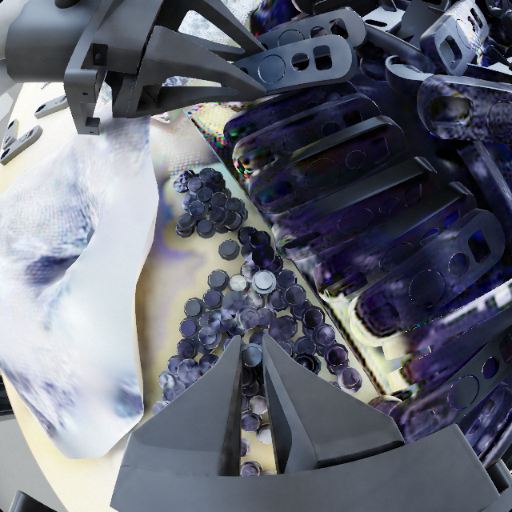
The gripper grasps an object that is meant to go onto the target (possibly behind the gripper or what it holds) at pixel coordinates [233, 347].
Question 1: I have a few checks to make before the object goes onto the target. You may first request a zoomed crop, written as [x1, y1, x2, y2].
[200, 310, 300, 410]
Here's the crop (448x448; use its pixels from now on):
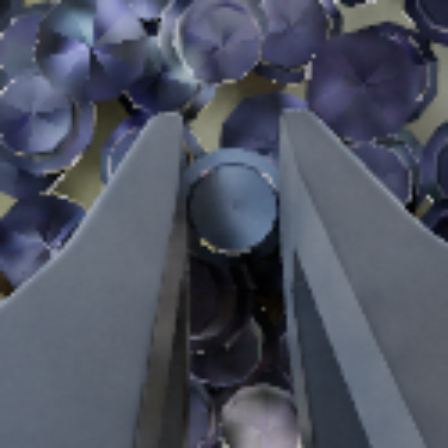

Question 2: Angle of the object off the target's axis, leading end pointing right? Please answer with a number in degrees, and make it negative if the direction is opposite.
-6

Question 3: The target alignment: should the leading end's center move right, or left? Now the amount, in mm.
Left, 10 mm

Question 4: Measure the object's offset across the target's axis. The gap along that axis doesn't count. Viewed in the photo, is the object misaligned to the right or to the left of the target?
Right

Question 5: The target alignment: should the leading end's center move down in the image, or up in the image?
Up

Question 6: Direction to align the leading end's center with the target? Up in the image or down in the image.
Up

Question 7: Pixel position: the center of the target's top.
(148, 167)

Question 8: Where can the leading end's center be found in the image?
(231, 207)

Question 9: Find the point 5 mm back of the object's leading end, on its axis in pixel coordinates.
(233, 208)

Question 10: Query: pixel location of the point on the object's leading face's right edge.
(291, 207)

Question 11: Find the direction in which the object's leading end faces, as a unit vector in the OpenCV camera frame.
[-0.05, 0.37, 0.93]

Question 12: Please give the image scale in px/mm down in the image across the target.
8.5

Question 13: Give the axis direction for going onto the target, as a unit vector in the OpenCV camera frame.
[0.05, 0.32, 0.95]

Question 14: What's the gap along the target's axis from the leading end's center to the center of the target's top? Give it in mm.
Unclear from nearly end-on: about 0 to 14 mm. A side view would settle it.

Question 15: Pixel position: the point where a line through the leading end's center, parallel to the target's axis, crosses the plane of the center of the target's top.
(235, 202)

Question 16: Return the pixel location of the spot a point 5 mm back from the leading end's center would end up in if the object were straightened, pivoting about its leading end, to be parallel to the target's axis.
(228, 210)
